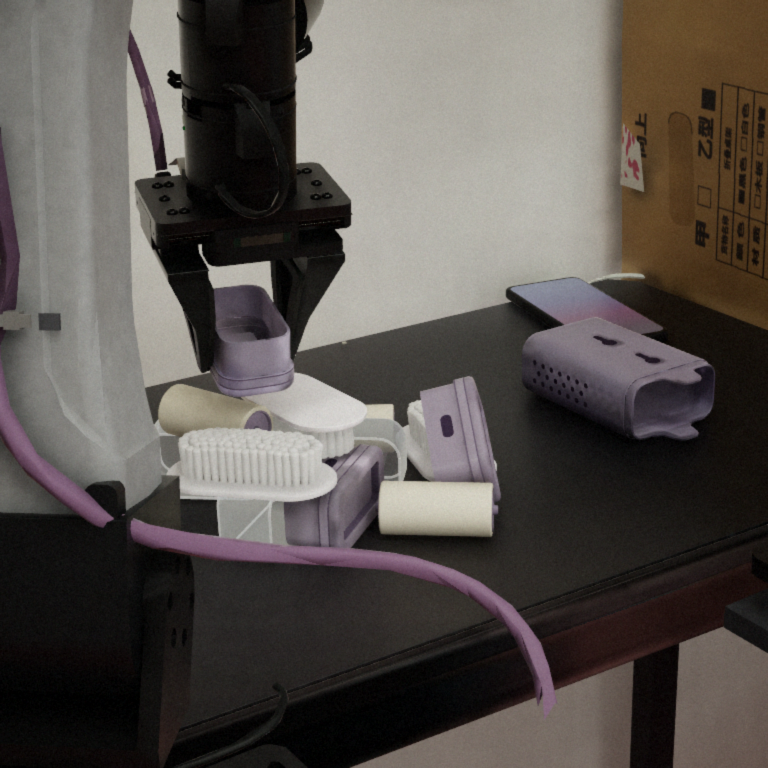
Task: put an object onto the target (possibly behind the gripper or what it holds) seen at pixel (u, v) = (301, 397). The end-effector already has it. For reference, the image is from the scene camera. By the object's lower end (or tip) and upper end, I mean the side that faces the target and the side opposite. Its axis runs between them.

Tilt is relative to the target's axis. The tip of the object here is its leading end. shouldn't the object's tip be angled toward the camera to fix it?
yes
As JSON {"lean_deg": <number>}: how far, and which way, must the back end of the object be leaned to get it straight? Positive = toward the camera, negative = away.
{"lean_deg": -7.0}
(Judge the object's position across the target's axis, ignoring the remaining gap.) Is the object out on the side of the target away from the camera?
No
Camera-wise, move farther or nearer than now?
Farther
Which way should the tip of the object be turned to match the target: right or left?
Right
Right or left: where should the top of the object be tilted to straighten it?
left
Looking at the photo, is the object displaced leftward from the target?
Yes
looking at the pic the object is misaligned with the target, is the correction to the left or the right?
to the right
